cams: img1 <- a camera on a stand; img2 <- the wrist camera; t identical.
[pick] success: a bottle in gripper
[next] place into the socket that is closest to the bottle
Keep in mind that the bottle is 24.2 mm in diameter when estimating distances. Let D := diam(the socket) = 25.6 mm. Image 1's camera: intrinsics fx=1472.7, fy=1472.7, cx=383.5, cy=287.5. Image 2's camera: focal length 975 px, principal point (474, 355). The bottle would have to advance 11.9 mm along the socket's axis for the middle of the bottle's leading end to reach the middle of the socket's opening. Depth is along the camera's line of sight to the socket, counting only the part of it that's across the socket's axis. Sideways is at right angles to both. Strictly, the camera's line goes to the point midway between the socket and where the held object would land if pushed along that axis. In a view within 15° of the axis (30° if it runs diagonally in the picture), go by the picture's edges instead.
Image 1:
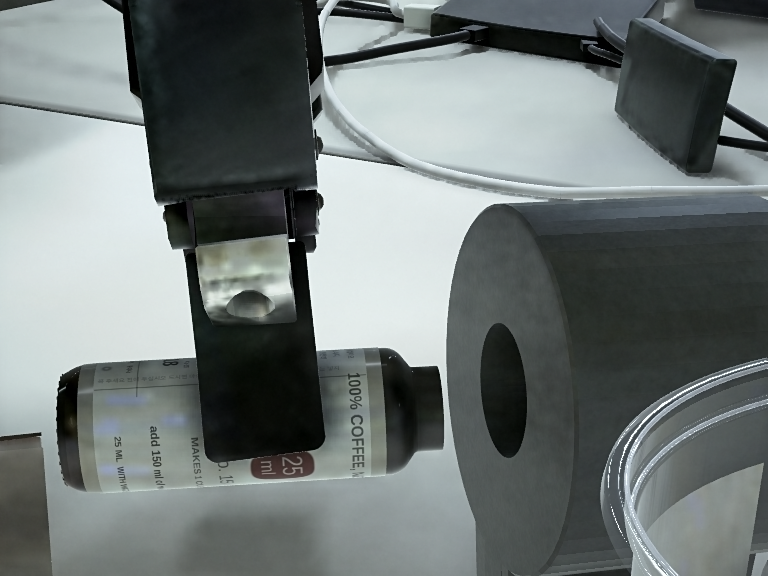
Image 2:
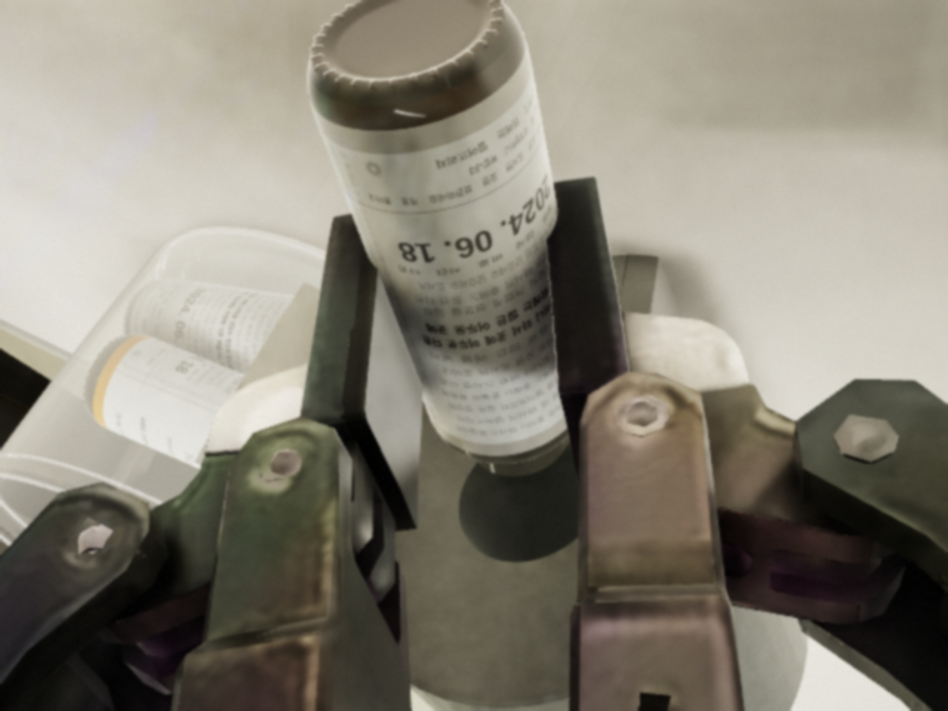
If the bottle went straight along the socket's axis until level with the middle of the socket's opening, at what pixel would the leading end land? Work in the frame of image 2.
(545, 475)
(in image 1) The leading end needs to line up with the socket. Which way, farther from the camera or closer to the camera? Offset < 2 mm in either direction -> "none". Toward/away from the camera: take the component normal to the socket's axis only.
Closer
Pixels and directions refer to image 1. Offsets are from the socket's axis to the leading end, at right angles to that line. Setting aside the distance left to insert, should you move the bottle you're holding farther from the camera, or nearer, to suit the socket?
Nearer
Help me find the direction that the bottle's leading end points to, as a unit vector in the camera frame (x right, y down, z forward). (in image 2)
[0.20, 0.66, 0.72]
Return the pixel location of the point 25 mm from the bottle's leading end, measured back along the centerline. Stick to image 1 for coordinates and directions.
(307, 415)
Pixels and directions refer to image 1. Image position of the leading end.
(439, 407)
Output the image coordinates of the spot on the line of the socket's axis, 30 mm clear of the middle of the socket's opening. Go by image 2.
(456, 379)
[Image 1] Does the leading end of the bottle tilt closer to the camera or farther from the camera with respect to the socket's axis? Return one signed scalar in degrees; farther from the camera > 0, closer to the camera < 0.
-11
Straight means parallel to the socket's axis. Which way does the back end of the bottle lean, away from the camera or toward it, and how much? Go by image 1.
Away from the camera, 11 degrees.
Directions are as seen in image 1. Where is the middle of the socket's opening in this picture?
(502, 390)
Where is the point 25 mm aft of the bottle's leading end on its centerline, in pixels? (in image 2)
(488, 324)
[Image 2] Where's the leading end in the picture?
(519, 433)
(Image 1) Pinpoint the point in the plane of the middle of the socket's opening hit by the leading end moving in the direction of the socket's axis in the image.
(498, 403)
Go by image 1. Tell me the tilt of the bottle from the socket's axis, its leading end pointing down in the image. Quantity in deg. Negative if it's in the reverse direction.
1
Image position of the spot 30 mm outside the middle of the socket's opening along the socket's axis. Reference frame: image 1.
(349, 402)
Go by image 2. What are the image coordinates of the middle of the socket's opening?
(530, 491)
